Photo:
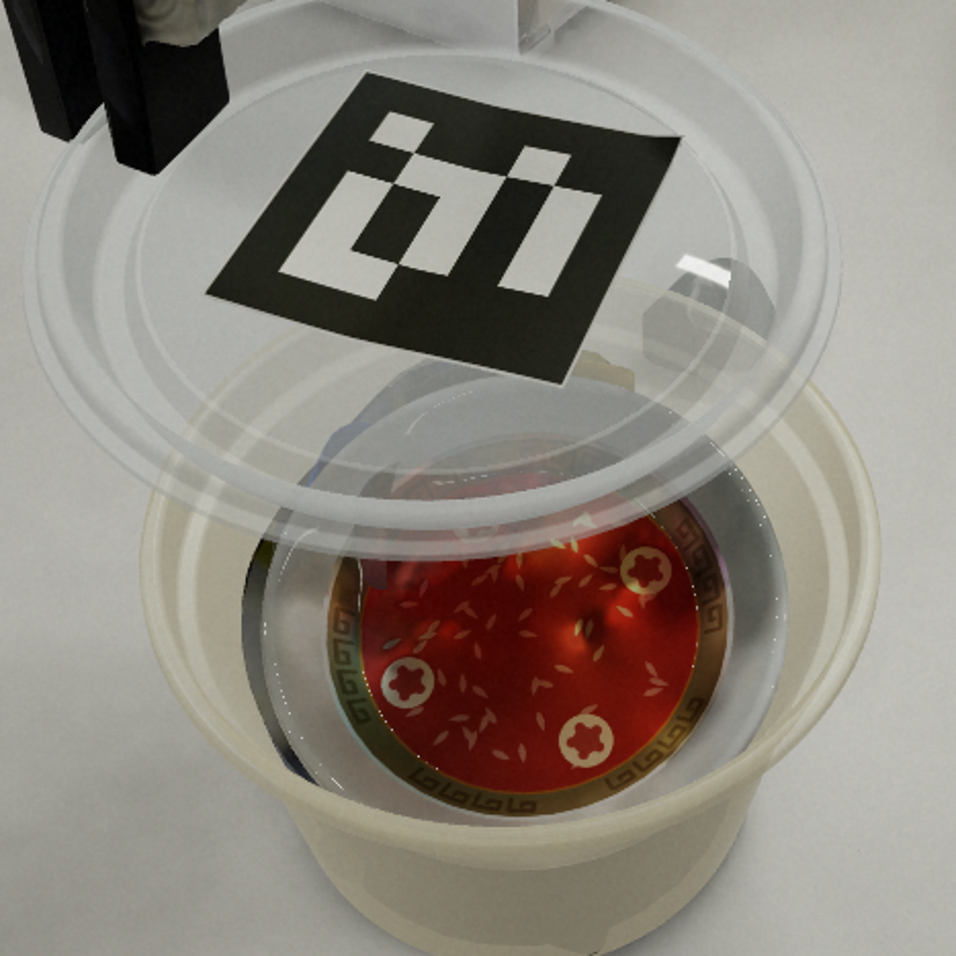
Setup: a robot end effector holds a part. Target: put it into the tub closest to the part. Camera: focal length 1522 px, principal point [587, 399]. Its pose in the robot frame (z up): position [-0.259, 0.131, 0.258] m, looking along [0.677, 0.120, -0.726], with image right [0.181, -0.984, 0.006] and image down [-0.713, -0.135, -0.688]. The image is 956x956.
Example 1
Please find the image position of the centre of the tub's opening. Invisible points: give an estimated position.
[512, 506]
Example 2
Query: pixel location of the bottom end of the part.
[441, 254]
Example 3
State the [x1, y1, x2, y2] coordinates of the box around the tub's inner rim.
[159, 273, 859, 825]
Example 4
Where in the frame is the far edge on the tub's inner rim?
[493, 273]
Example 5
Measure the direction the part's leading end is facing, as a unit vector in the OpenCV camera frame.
[-0.04, 0.64, 0.77]
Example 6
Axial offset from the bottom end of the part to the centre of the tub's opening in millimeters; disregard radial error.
29.8 mm
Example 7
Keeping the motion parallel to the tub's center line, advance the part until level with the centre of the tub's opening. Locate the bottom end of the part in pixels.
[452, 389]
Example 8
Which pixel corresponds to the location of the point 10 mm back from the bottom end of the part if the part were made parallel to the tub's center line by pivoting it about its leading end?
[436, 204]
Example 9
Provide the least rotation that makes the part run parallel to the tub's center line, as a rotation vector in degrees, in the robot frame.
[-2, 3, 0]
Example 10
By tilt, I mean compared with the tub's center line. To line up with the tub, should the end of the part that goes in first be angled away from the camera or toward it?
toward
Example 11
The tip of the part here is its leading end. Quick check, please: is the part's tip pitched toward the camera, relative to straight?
No
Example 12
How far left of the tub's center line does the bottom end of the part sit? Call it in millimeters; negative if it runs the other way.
8.4
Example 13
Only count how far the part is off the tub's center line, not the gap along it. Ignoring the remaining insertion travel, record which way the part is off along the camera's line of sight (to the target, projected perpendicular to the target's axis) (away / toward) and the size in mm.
Away, 26.2 mm
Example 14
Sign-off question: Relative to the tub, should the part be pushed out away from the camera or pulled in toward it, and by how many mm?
In toward the camera, 26.2 mm
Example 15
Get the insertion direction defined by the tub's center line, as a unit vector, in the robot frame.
[0.00, 0.00, -1.00]
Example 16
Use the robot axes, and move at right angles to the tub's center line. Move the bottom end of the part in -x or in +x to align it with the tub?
-x
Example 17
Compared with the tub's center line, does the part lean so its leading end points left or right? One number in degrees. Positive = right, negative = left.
-1
